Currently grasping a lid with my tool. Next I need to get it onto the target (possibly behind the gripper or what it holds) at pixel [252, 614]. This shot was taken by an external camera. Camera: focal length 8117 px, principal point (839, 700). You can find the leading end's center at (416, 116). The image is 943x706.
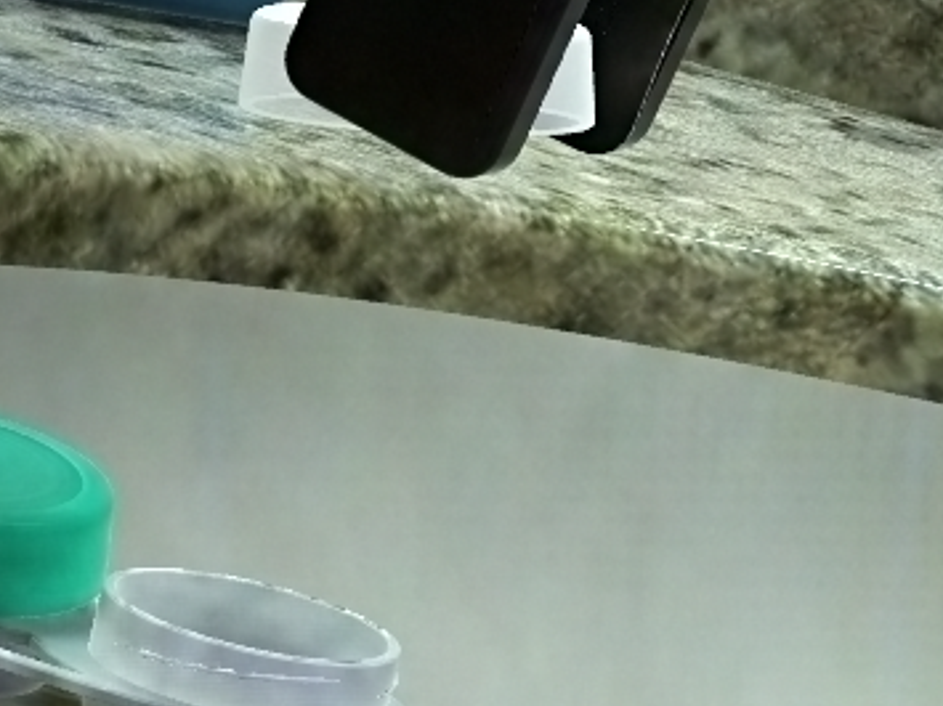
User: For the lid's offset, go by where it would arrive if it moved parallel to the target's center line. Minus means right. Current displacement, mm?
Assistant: -4 mm
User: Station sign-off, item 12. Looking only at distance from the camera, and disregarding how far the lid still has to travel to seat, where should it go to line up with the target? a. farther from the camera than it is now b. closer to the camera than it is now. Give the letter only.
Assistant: b
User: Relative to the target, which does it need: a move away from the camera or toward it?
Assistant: toward
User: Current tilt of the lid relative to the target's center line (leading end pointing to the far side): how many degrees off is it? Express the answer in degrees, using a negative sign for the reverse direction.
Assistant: -4
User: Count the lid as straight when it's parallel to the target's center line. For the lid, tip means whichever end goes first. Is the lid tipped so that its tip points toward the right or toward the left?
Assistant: Its tip points toward the right.
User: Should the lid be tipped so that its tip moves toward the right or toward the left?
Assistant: Its tip should move toward the left.
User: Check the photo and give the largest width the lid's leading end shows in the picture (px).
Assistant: 358
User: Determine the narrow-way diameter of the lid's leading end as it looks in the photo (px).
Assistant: 35
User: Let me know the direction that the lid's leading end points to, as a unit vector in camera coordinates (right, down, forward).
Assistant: [-0.06, 0.98, 0.17]
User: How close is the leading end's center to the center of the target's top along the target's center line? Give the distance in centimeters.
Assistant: 4.4 cm
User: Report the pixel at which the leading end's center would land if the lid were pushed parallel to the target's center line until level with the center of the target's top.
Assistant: (306, 584)
